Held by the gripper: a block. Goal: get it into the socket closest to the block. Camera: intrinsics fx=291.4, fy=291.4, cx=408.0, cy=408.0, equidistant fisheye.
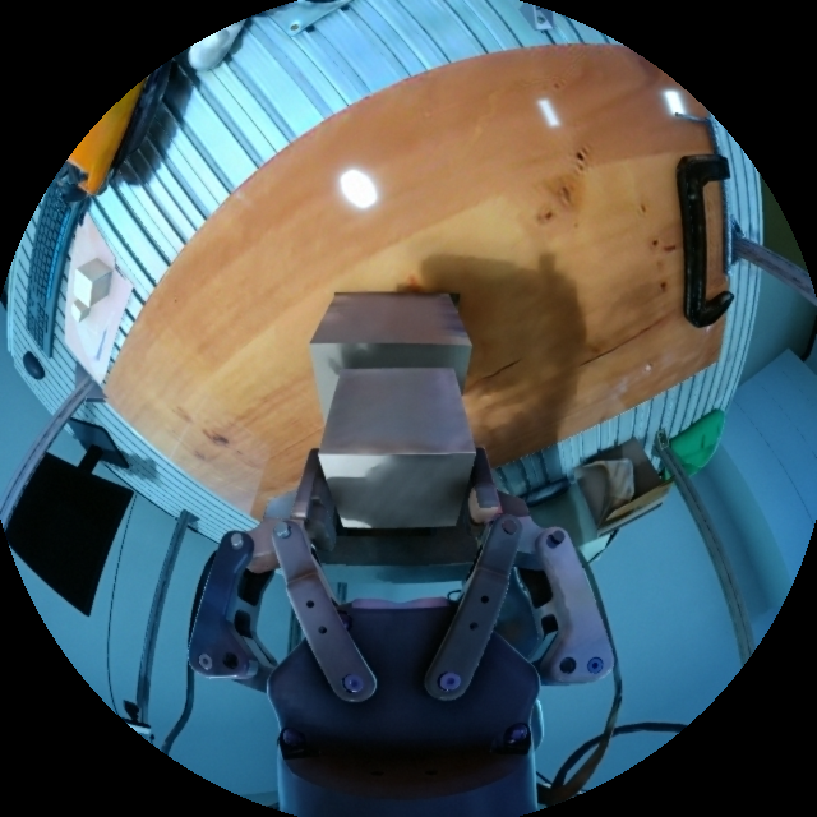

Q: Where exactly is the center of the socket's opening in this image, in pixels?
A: [386, 494]
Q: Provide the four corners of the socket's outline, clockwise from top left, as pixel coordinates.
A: [345, 457], [429, 457], [437, 535], [335, 535]
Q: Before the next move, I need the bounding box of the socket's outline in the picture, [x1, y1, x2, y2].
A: [335, 457, 437, 535]
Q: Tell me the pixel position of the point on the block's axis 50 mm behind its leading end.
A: [397, 418]
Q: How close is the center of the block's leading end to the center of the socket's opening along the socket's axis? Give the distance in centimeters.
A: 2.2 cm
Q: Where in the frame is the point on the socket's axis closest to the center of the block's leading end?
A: [384, 474]
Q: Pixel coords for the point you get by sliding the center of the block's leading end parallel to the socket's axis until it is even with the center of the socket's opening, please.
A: [399, 502]
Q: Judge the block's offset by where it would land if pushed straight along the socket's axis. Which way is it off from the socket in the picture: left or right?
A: Right
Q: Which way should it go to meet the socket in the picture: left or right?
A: Left
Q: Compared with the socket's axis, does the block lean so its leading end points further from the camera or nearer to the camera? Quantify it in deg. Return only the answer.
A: Nearer, 2°
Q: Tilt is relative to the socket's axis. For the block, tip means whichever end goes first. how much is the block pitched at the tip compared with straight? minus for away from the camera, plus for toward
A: +2°
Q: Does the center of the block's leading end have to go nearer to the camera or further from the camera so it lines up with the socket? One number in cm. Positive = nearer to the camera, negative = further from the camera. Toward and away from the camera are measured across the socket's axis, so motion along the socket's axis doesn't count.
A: -0.7
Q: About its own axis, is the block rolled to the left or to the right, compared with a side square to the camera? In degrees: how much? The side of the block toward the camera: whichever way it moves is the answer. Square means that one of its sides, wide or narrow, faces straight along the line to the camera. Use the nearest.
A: Left, 1°
